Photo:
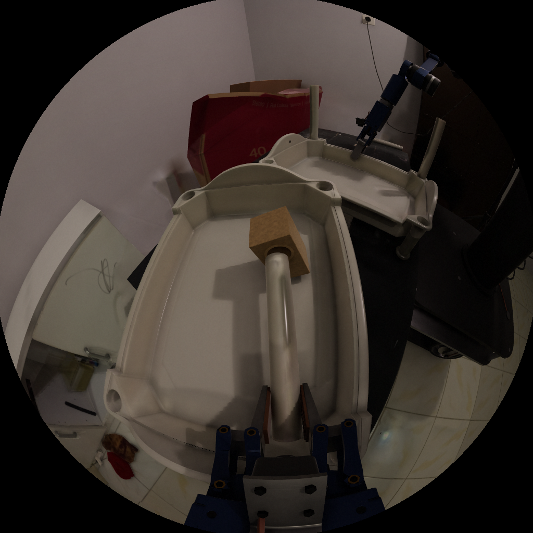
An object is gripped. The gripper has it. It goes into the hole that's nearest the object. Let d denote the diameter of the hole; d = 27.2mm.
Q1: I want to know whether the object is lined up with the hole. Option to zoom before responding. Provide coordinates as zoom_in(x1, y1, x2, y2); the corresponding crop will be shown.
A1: zoom_in(200, 220, 340, 360)
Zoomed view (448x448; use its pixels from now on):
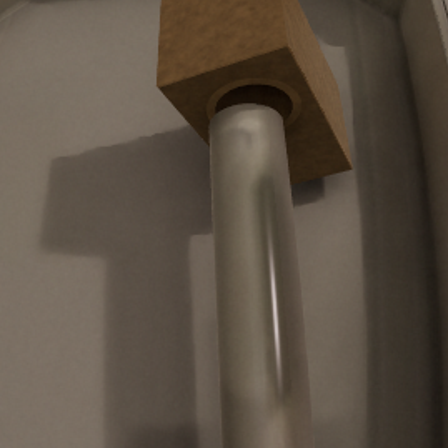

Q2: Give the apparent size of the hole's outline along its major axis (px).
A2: 77 px

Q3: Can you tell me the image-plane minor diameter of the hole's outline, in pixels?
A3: 47 px

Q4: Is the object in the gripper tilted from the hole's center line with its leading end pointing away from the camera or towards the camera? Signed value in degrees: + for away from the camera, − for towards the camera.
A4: -2

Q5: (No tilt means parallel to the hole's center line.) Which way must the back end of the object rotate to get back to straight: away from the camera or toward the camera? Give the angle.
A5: Toward the camera, 2°

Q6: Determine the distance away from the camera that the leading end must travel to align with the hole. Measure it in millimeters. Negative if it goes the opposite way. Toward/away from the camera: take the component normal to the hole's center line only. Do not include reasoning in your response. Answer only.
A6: -6.0

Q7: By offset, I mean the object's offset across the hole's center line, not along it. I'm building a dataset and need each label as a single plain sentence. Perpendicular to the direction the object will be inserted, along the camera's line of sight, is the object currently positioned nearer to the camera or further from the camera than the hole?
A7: It is positioned further from the camera.

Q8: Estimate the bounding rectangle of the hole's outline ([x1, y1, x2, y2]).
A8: [215, 84, 292, 131]

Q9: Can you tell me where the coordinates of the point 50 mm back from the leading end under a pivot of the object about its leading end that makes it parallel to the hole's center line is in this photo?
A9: (253, 254)

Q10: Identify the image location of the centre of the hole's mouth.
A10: (254, 109)

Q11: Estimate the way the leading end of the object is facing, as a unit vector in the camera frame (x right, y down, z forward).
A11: [-0.04, -0.85, 0.53]

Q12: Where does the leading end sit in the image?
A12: (246, 124)

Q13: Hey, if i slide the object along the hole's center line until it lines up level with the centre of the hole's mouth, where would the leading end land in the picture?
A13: (245, 119)

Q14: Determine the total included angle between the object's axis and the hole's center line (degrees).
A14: 2°
